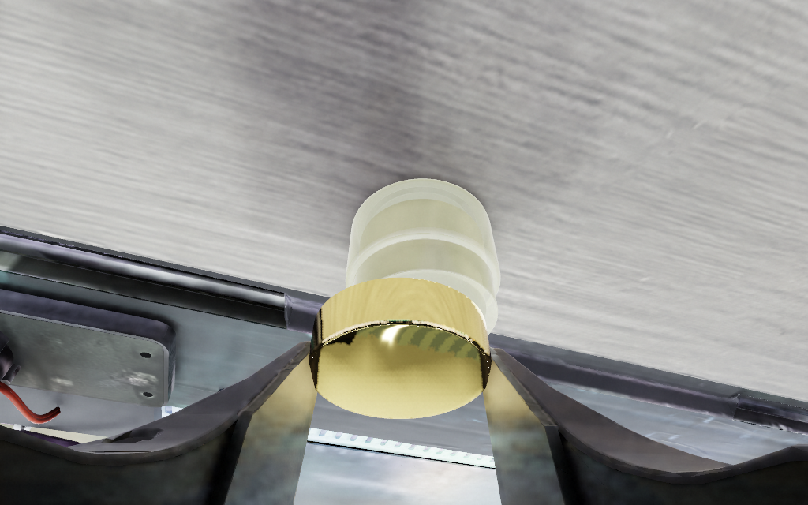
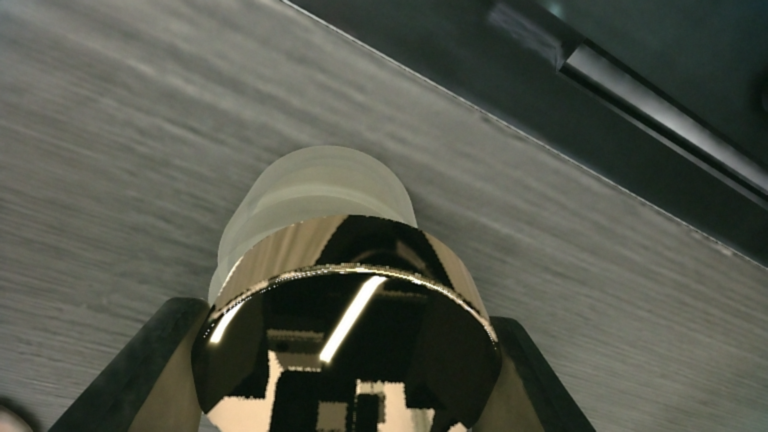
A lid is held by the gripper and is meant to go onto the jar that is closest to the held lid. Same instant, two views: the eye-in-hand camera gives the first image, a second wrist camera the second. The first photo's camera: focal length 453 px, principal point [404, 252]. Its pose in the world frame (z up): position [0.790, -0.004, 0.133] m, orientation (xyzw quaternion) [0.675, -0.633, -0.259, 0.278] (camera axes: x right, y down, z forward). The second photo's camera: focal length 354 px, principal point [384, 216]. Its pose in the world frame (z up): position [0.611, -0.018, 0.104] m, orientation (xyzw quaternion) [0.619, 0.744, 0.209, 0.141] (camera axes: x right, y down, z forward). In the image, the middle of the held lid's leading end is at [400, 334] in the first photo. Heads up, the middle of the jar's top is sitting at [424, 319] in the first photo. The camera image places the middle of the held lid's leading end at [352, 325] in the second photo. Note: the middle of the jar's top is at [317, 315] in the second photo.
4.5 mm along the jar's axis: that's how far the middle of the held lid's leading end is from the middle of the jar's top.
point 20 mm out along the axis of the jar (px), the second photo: [305, 396]
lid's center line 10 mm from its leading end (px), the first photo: [399, 361]
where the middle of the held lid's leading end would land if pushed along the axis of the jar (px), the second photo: [353, 310]
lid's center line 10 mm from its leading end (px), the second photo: [351, 364]
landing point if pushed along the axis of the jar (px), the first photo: [400, 323]
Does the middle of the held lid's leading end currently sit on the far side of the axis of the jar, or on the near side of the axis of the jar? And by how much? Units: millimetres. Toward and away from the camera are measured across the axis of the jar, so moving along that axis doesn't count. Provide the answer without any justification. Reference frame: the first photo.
1.8 mm to the far side
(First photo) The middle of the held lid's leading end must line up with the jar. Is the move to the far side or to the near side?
near side
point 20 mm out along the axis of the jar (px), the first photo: [426, 374]
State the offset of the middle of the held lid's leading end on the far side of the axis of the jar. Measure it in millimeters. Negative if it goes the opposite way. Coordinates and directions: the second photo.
-2.1
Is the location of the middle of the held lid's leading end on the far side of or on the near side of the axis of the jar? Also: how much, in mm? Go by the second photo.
2.1 mm to the near side
